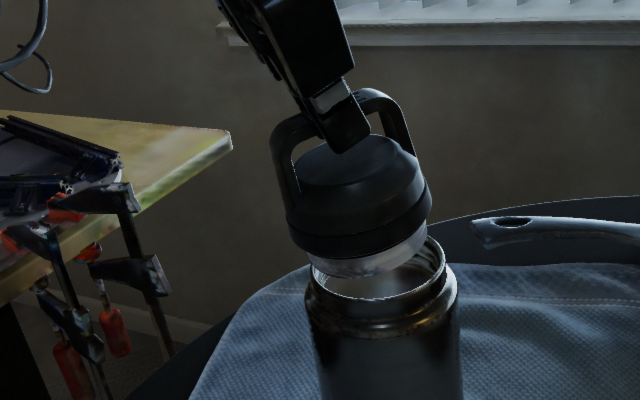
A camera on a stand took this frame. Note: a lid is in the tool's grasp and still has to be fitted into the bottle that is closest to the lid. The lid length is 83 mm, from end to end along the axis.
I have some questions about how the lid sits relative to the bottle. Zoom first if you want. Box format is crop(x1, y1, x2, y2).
crop(260, 90, 520, 350)
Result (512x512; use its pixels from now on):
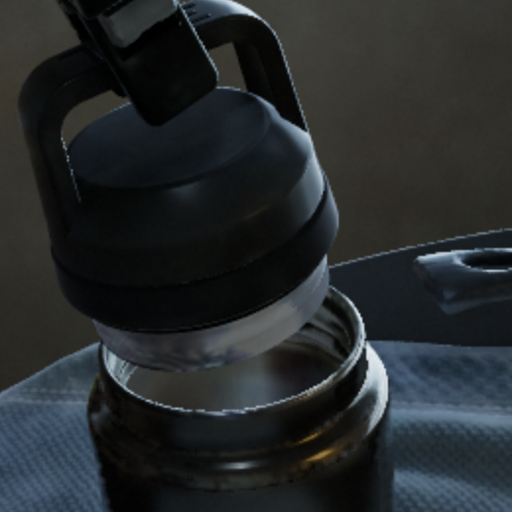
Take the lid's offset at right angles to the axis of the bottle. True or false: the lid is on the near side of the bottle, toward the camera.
False
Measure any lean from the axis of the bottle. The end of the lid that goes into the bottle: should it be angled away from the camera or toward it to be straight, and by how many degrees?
Toward the camera, 2°
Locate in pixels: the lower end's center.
[211, 296]
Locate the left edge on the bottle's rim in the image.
[103, 349]
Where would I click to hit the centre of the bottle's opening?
[229, 334]
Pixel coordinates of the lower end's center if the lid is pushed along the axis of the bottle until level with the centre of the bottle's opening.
[213, 313]
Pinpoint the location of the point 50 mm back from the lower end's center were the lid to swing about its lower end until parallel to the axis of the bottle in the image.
[191, 136]
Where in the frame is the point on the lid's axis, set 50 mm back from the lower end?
[168, 143]
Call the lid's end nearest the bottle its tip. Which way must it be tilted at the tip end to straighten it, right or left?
left
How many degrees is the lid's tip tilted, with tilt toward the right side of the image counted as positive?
7°
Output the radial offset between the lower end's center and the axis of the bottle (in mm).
12 mm
